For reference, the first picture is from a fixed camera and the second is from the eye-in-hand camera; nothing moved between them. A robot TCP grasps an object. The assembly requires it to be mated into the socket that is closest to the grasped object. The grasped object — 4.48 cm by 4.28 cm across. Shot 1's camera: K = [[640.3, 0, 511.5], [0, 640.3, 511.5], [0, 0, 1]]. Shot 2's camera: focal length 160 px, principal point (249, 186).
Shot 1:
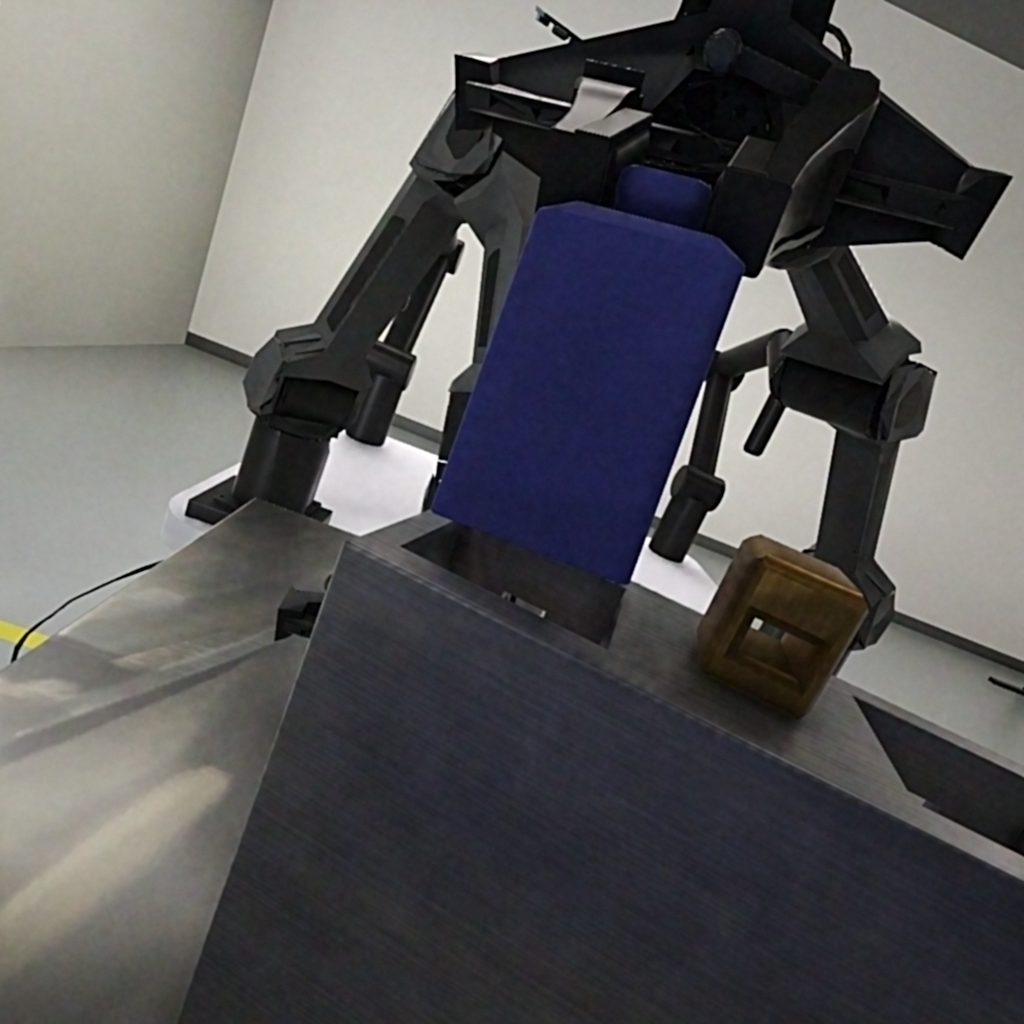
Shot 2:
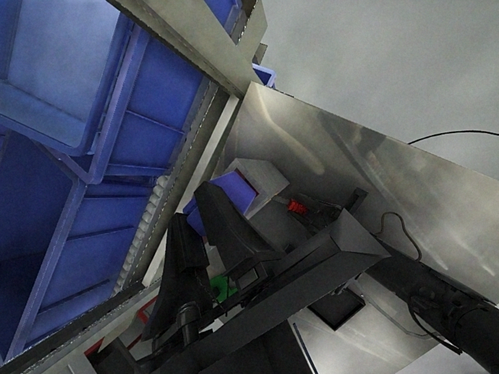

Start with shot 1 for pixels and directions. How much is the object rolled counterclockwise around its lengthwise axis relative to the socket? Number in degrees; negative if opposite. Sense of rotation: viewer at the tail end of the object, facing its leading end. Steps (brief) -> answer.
Across its leading end, its midline runs from (453, 514) to (630, 580)
Matched to the socket, that would run from (453, 514) to (630, 580)
So it's rolled about 0°
So: 0

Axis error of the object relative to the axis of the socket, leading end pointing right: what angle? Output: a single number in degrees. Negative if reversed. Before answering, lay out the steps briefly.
Leading end at (539, 546)
50 mm back along its center line: (612, 345)
If it were straight, that would be at (627, 342)
The difference has a component of 13.3 px left
At about 4.45 px/mm, that's 13.3 / 4.45 = 3.0 mm
Its tail end leans asin(3.0 / 50) = 3° that way, so its leading end points right
So: 3

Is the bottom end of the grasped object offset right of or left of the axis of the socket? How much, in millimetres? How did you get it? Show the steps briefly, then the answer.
Leading end at (539, 546), socket at (527, 569)
Gap along the axis ≈ 6.4 mm
Pushed straight in, it lands at (528, 570)
Its miss has a component of 1.7 px right
Scale that way ≈ 4.21 px/mm
Offset = 1.7 / 4.21 = 0.4 mm
So: Right, 0.4 mm

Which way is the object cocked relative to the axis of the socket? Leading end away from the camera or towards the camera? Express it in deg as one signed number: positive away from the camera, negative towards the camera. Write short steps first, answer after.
If it were straight, the object would be seen about 74° from end-on
It's seen about 86° from end-on
Its tail end leans 86 - 74 = 12° away from the camera, so its leading end points towards the camera
So: -12

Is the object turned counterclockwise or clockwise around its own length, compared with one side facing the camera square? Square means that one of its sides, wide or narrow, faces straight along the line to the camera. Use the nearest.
Clockwise

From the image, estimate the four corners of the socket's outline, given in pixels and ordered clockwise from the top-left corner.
(400, 546), (470, 513), (627, 588), (606, 648)

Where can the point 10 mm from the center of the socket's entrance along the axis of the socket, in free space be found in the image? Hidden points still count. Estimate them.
(543, 532)

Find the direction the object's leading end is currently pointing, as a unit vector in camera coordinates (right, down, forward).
[-0.34, 0.94, 0.03]

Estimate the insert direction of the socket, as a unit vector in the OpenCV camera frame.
[-0.37, 0.90, 0.24]

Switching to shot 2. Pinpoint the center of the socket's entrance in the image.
(236, 192)

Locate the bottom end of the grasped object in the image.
(233, 193)

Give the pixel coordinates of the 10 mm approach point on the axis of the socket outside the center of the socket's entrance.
(232, 193)

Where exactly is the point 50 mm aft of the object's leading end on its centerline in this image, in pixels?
(219, 206)

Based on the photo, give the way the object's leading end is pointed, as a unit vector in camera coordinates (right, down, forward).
[0.20, -0.21, 0.96]

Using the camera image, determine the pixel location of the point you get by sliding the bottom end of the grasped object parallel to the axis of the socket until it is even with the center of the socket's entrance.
(236, 192)
